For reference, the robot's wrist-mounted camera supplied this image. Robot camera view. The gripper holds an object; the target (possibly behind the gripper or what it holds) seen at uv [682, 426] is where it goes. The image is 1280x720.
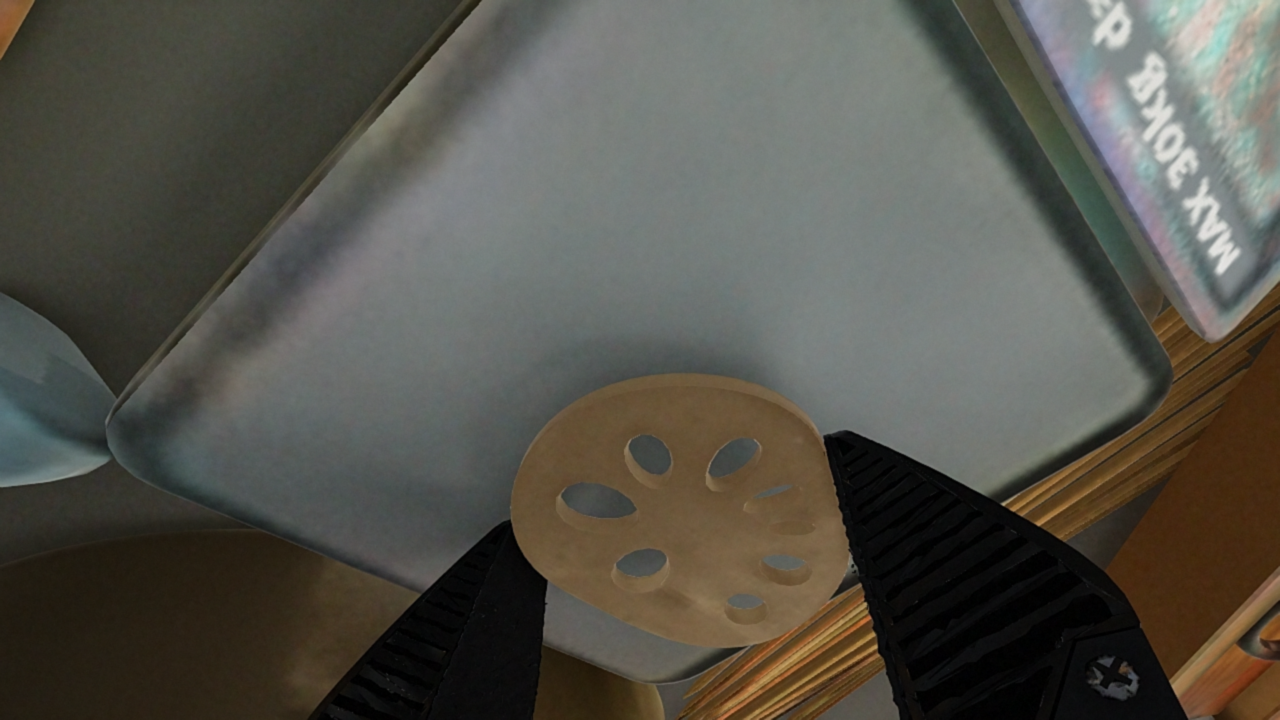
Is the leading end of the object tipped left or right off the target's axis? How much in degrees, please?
Right, 8°

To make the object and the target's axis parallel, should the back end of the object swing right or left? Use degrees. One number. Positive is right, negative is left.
8

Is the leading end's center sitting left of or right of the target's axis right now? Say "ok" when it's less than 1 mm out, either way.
Left

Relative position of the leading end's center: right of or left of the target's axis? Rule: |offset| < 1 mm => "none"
Left

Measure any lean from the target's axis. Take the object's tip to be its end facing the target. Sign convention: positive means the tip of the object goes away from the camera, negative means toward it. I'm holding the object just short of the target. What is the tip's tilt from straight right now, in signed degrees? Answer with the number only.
6

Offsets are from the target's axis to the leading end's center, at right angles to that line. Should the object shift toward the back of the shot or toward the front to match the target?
Toward the front

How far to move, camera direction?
9 mm toward the camera.

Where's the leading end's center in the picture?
(691, 520)

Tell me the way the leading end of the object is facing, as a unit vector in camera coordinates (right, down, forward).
[0.05, -0.55, 0.83]

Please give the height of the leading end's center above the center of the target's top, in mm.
15 mm

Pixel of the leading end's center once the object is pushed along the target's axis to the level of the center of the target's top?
(679, 461)

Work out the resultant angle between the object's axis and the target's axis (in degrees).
10°

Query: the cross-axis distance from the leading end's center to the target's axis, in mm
10 mm
